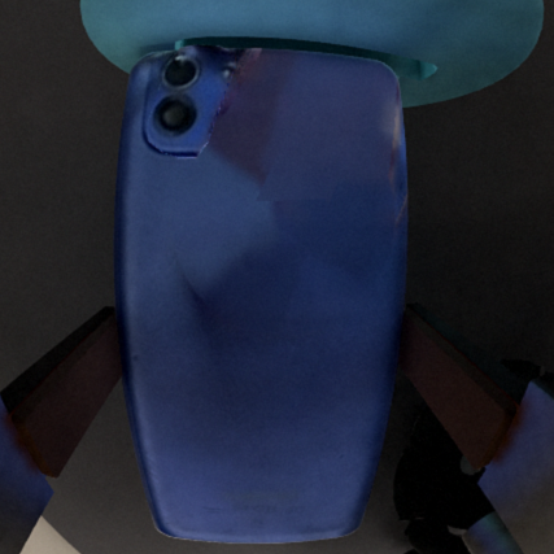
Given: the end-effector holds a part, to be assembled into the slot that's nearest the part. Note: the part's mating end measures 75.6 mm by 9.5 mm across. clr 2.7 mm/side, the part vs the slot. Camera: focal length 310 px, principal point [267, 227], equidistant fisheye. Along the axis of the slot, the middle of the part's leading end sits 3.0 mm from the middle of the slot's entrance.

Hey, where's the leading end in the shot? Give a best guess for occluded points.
[265, 51]
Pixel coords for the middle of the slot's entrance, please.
[313, 53]
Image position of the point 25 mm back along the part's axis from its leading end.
[264, 134]
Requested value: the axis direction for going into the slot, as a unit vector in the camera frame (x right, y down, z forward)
[0.03, -1.00, -0.09]
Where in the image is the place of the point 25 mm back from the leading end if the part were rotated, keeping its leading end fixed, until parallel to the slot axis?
[262, 137]
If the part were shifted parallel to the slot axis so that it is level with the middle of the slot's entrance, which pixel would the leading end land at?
[266, 42]
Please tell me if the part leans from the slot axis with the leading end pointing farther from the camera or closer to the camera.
farther
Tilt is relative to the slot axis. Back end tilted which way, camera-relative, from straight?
Toward the camera.
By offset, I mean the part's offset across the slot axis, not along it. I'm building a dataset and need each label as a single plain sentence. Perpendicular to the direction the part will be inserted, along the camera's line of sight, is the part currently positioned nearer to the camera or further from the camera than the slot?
It is positioned nearer to the camera.
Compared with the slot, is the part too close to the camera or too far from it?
Too close
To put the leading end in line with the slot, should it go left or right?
right
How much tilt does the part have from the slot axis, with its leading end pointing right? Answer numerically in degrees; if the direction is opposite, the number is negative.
-1
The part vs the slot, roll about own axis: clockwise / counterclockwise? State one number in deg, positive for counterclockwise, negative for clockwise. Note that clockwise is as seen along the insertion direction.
0
